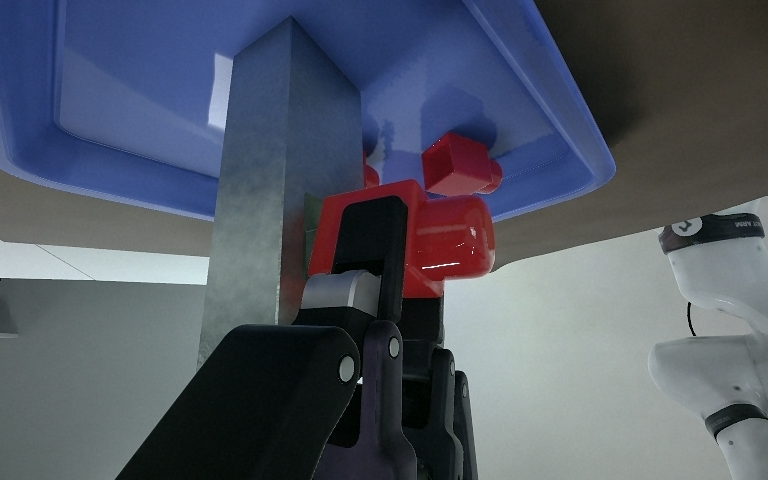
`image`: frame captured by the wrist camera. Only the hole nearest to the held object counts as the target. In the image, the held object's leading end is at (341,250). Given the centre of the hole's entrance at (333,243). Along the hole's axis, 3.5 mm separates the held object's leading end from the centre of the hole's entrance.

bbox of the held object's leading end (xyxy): [306, 195, 367, 299]
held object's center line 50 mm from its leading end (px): (467,236)
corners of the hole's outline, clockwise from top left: (304,191), (355,217), (357,289), (301,279)
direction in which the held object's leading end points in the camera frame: [-0.87, 0.10, 0.48]
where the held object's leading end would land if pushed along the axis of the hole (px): (334,251)
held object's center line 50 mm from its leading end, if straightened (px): (465,222)
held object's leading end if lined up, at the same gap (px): (340,242)
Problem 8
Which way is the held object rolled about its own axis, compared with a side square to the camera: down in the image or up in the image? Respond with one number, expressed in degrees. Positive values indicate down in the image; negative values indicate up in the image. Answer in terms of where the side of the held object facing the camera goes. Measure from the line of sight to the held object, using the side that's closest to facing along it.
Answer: -26
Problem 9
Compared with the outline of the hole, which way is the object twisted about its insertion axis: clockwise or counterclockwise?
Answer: It's twisted clockwise.
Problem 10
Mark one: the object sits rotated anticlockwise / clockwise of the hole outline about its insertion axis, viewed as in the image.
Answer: clockwise
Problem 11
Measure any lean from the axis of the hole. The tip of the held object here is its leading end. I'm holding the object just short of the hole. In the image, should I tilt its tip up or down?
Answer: Down
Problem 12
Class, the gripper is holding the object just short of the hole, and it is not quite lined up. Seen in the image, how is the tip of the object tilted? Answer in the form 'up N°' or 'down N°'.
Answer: up 5°
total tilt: 5°
